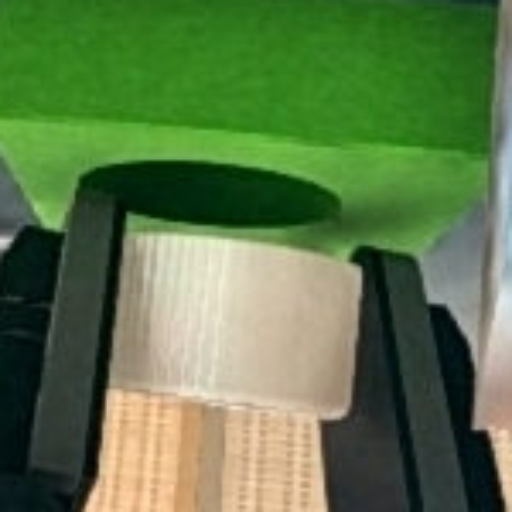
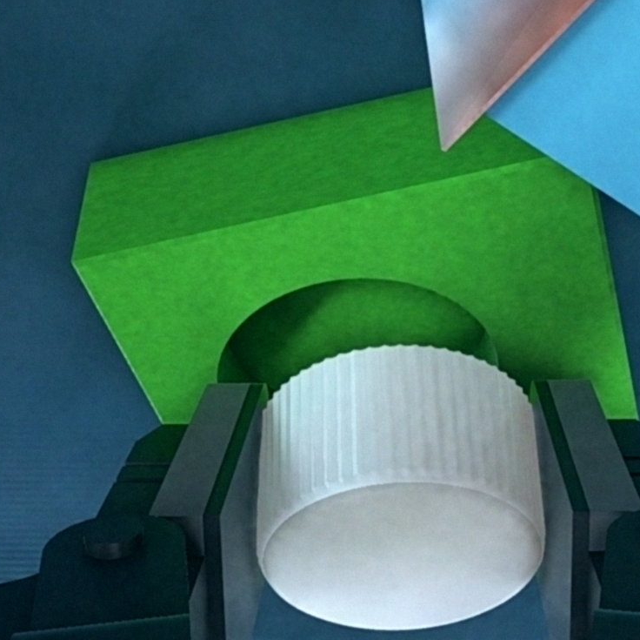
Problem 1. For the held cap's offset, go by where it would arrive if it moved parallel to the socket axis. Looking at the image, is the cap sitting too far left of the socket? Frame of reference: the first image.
No
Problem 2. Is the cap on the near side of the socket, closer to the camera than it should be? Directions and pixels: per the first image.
No
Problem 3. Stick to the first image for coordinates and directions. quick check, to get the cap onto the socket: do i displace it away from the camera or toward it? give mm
toward the camera, 3.1 mm
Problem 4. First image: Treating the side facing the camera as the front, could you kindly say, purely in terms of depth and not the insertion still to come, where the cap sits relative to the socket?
Behind it
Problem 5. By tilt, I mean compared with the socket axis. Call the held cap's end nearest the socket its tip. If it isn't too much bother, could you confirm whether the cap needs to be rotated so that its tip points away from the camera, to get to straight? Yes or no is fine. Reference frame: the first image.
Yes
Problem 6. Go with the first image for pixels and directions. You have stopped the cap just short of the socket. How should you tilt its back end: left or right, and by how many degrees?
Right, 2°
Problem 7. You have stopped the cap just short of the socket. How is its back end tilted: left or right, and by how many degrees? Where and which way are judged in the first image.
Left, 2°
